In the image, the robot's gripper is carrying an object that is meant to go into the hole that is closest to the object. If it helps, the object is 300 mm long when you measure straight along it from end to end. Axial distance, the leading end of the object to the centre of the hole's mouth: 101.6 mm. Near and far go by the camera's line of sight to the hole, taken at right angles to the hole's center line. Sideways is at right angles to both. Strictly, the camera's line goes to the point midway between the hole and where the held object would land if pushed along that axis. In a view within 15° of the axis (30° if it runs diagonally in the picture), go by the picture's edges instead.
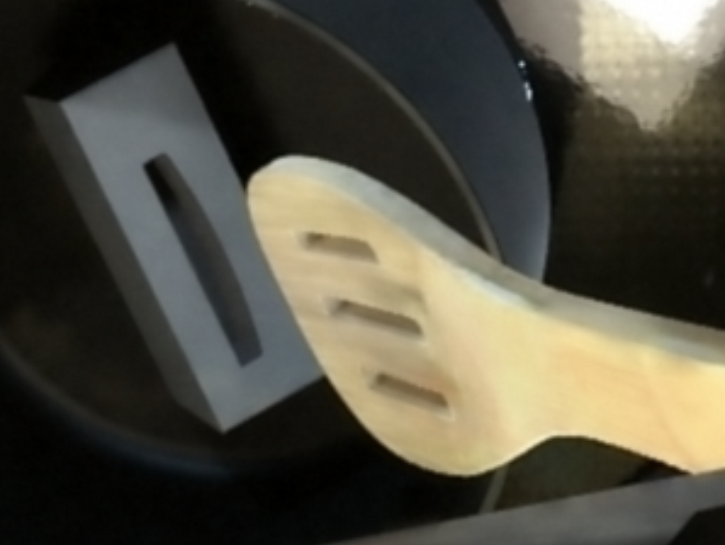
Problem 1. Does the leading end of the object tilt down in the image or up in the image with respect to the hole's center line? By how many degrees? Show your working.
Leading end at [294, 286]
50 mm back along its center line: [387, 318]
If it were straight, that would be at [390, 325]
The difference has a component of 5.7 px up in the image
At about 6.04 px/mm, that's 5.7 / 6.04 = 0.9 mm
Its back end leans asin(0.9 / 50) = 1° that way, so its leading end points down in the image
Final answer: 1° down
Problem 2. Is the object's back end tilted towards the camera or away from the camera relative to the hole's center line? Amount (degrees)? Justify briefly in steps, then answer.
If it were straight, the object would be seen about 20° from end-on
It's seen about 19° from end-on
Its back end leans 20 - 19 = 1° towards the camera, so its leading end points away from the camera
Final answer: 1° towards
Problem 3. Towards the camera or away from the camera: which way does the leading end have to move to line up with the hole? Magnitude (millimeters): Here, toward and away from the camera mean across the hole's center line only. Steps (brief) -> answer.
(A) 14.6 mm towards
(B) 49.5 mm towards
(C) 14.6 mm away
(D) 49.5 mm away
Leading end at [294, 286], hole at [208, 258]
Gap along the axis ≈ 101.6 mm
Pushed straight in, it lands at [154, 230]
Its miss has a component of 59.9 px towards the camera
Scale that way ≈ 4.1 px/mm
Offset = 59.9 / 4.1 = 14.6 mm
Final answer: C
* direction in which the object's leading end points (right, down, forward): [-0.25, -0.13, 0.96]
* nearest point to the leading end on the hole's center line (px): [358, 320]
